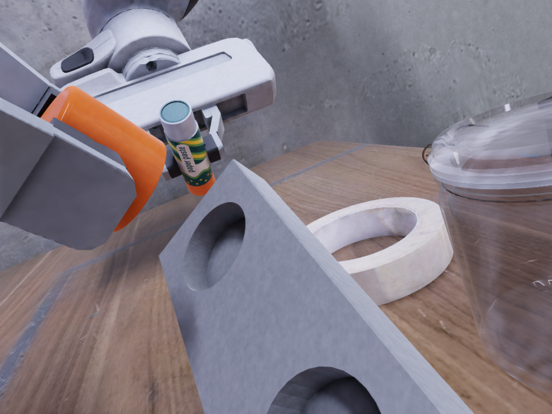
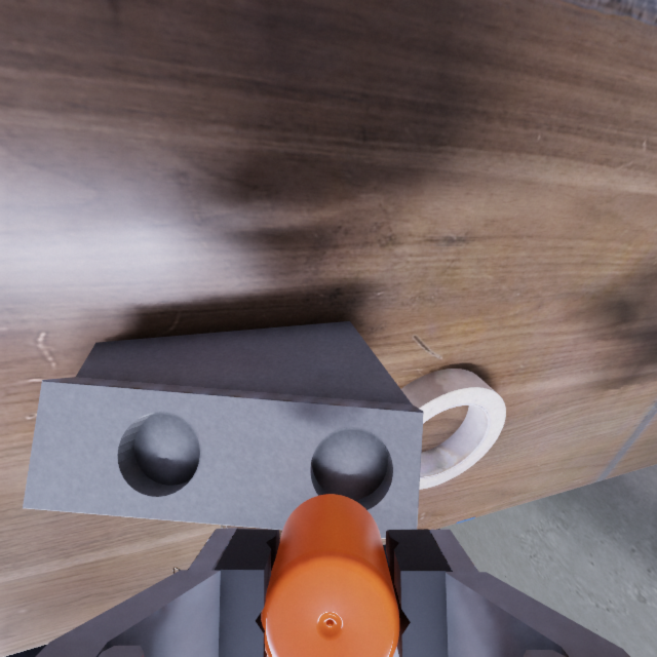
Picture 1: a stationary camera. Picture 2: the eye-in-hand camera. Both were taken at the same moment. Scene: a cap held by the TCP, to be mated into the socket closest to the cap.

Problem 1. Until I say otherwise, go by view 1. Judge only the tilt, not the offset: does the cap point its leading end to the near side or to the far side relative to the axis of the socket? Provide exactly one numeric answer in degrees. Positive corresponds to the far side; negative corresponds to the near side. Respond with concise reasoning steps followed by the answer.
Leading end at (134, 185)
10 mm back along its center line: (98, 165)
If it were straight, that would be at (97, 165)
The difference has a component of 0.2 px to the near side
At about 1.01 px/mm, that's 0.2 / 1.01 = 0.2 mm
Its rear end leans asin(0.2 / 10) = 1° that way, so its leading end points to the far side
So: 1

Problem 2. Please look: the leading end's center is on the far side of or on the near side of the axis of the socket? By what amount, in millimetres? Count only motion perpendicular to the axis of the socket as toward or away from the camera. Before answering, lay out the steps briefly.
View 1: leading end at (134, 185), socket at (212, 244)
View 2: leading end at (330, 546), socket at (351, 469)
Let g be the gap along the axis, d the offset away from view 1's camera, and s the offset downward in view 1
s ≈ -4.8 mm
In view 1 it looks 24.7 mm out along the axis: 0.86 g + 0.51 d + 0.01 s = 24.7
In view 2 it looks -9.5 mm across the axis (right is positive): 1.0 d - 0.05 s = -9.5
Solving: g = 34.6 mm, d = -9.7 mm
So: 9.7 mm to the near side

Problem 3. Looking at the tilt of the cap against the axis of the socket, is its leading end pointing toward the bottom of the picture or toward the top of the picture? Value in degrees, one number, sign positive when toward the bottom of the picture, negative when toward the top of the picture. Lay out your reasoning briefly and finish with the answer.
Leading end at (134, 185)
10 mm back along its center line: (98, 165)
If it were straight, that would be at (97, 165)
The difference has a component of 0.5 px toward the top of the picture
At about 4.16 px/mm, that's 0.5 / 4.16 = 0.1 mm
Its rear end leans asin(0.1 / 10) = 1° that way, so its leading end points toward the bottom of the picture
So: 1
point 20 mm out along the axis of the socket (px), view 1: (159, 218)
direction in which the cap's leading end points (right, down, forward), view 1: [0.67, 0.45, 0.60]
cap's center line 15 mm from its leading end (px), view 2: (330, 589)
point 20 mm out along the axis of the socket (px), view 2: (356, 493)
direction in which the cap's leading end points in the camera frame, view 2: [0.01, 0.07, 1.00]
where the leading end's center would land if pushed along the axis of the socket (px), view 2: (329, 490)
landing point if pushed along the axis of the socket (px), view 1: (234, 238)

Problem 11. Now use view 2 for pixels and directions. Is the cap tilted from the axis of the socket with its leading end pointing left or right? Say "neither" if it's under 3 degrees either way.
neither
